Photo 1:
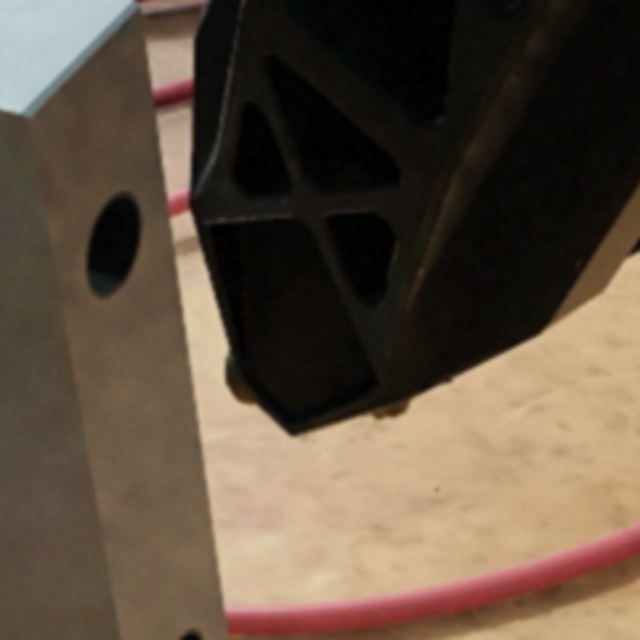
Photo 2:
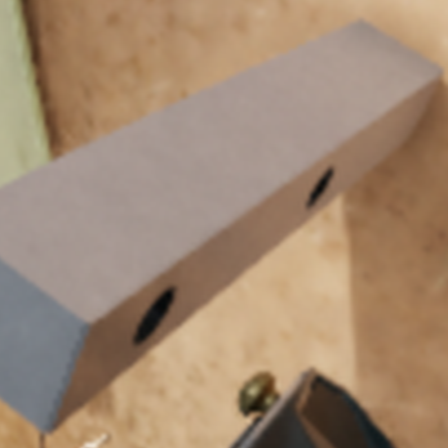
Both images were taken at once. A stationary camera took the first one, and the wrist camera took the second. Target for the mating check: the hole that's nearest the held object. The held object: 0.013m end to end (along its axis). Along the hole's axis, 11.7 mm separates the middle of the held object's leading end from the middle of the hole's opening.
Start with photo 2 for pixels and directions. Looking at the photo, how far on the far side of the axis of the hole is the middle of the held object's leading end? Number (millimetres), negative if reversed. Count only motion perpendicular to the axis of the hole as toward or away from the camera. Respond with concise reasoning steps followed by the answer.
Photo 2: leading end at [245, 385], hole at [154, 316]
Photo 1: leading end at [233, 360], hole at [114, 245]
Let g be the gap along the axis, d the offset away from photo 2's camera, and s the offset downward in photo 2
s ≈ 0.5 mm
In photo 2 it looks 12.8 mm out along the axis: 0.97 g + 0.25 d = 12.8
In photo 1 it looks 5.9 mm across the axis (down is positive): 1.0 d + 0.05 s = 5.9
Solving: g = 11.7 mm, d = 5.9 mm
Answer: +5.9

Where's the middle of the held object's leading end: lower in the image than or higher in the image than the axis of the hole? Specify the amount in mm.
Lower, 0.5 mm
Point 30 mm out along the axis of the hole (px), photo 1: [495, 341]
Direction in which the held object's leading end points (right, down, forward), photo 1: [-0.82, -0.17, 0.55]
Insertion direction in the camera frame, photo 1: [-0.83, -0.20, 0.52]
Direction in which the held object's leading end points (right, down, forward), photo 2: [-0.80, -0.56, 0.20]
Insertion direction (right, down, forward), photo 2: [-0.82, -0.54, 0.17]
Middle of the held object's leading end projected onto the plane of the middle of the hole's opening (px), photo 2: [162, 327]
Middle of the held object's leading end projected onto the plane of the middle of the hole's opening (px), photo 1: [93, 322]

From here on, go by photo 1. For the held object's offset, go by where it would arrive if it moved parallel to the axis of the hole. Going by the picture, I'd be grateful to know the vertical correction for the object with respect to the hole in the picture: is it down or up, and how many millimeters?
Up, 5.9 mm

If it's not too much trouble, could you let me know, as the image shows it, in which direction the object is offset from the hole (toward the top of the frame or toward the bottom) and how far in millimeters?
Toward the bottom of the frame, 5.9 mm

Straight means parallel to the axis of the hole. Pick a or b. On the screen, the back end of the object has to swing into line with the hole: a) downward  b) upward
a

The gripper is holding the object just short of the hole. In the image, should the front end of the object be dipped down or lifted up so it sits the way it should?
up
